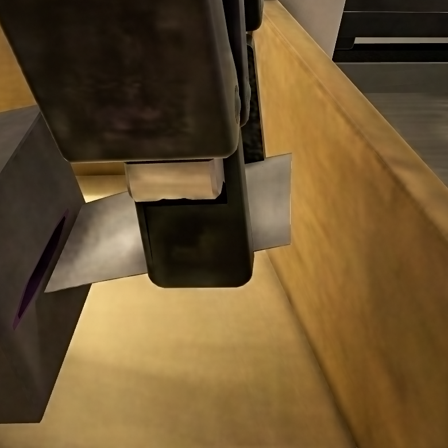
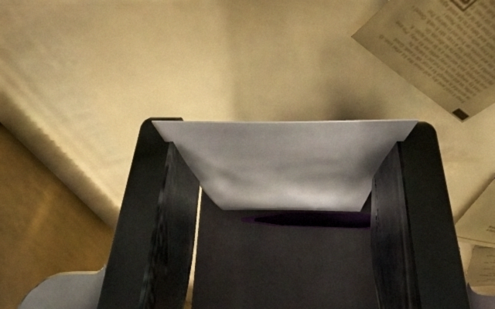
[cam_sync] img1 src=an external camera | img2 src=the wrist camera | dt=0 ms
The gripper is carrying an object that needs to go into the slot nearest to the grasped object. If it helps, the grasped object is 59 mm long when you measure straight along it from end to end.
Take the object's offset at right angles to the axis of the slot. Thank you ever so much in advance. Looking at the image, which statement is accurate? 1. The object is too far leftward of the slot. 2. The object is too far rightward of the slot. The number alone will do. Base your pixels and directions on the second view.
1

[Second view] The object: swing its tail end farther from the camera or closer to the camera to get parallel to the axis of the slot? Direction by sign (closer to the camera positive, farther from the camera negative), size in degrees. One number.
-6

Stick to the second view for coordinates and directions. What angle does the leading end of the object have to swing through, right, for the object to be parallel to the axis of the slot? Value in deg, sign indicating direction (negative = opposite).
-2

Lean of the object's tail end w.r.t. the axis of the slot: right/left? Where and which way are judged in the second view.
Left
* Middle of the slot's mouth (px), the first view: (43, 262)
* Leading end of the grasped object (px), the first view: (63, 245)
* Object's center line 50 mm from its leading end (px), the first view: (254, 200)
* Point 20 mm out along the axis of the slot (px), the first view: (119, 254)
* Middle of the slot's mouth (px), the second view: (324, 219)
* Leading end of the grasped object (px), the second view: (289, 210)
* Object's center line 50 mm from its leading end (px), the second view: (278, 143)
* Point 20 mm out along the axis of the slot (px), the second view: (331, 195)
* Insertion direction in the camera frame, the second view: [0.09, 0.43, 0.90]
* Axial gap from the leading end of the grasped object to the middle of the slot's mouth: 1.7 mm
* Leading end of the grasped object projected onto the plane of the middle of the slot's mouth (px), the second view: (289, 212)
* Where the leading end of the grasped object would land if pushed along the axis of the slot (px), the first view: (57, 246)

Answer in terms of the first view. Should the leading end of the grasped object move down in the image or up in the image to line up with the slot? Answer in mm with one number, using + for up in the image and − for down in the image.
-3.7
